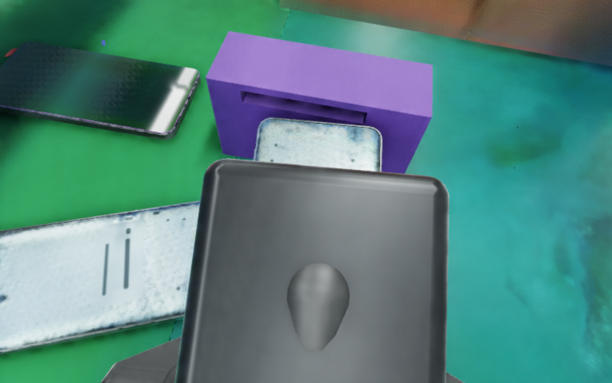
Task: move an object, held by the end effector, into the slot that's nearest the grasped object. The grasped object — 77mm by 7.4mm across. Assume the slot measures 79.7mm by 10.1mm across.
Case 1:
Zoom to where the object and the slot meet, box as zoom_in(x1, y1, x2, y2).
zoom_in(190, 30, 460, 300)
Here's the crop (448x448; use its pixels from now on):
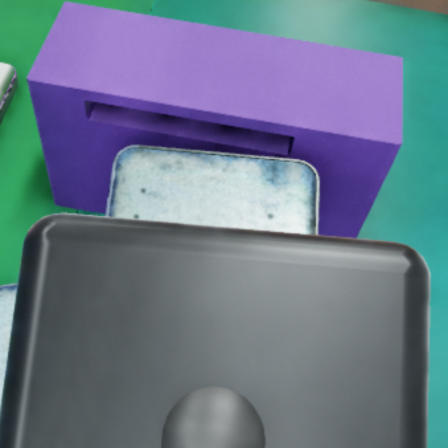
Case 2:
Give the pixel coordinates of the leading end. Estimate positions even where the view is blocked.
(217, 156)
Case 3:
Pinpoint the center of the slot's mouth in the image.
(187, 128)
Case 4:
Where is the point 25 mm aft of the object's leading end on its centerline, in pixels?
(212, 216)
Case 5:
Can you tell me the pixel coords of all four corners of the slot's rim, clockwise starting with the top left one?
(84, 100), (295, 136), (289, 155), (86, 119)
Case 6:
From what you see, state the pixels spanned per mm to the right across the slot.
2.7
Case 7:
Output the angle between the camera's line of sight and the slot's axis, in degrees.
46°
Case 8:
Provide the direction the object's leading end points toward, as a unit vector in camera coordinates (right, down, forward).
[0.09, -0.94, 0.33]
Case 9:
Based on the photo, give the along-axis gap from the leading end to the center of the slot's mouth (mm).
5 mm
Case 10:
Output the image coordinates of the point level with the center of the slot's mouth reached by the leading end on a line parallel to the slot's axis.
(219, 146)
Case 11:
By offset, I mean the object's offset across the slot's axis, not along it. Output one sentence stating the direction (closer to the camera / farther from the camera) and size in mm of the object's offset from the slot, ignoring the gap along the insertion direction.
The object is 5 mm farther from the camera.
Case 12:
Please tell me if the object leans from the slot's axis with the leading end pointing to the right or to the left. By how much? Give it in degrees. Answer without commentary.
left, 7°
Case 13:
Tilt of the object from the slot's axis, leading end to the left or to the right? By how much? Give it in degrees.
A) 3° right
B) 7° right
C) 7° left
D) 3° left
C
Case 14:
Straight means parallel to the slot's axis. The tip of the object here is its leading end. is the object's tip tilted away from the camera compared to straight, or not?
no
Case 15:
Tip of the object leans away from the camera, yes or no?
No
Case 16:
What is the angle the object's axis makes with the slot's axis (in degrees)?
14°
